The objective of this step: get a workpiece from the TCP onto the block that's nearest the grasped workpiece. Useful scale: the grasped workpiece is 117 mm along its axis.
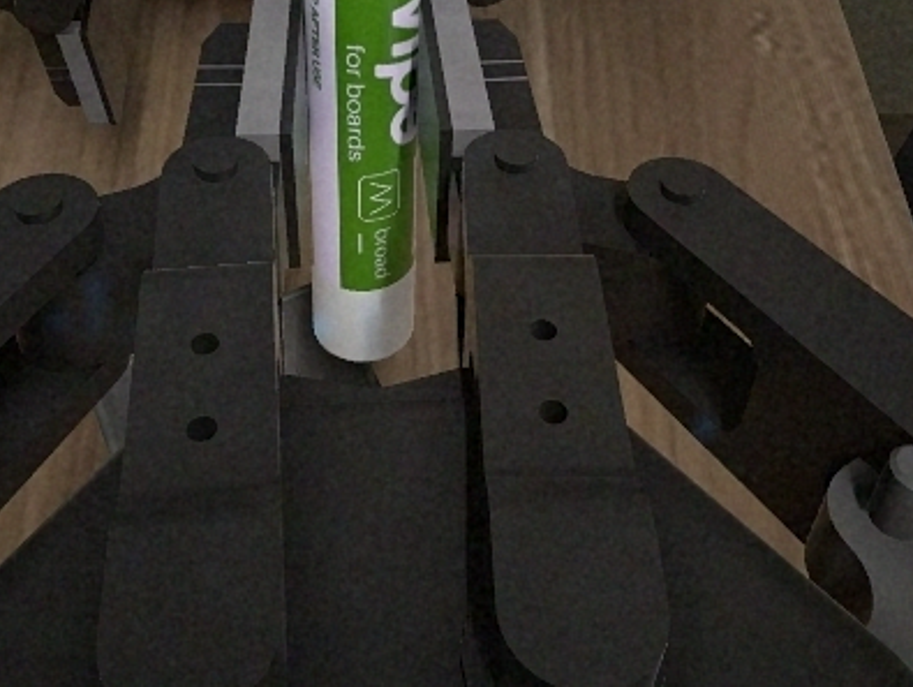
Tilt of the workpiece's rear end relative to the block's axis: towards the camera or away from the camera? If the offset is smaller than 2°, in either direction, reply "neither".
Away
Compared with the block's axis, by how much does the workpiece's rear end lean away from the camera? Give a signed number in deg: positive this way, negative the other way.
13.7
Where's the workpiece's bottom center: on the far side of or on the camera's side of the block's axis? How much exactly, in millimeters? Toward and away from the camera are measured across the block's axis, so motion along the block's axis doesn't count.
5.4 mm to the far side
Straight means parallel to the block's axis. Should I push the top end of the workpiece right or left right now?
Left
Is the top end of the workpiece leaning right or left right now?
Right
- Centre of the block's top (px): (255, 433)
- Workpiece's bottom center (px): (363, 323)
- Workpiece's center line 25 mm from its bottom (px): (362, 224)
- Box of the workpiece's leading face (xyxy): [314, 286, 413, 363]
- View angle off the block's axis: 22.5°
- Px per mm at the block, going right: 5.2
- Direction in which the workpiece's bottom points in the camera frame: [-0.04, 0.78, 0.63]
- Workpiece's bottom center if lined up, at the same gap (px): (239, 371)
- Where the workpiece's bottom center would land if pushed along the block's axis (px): (365, 389)
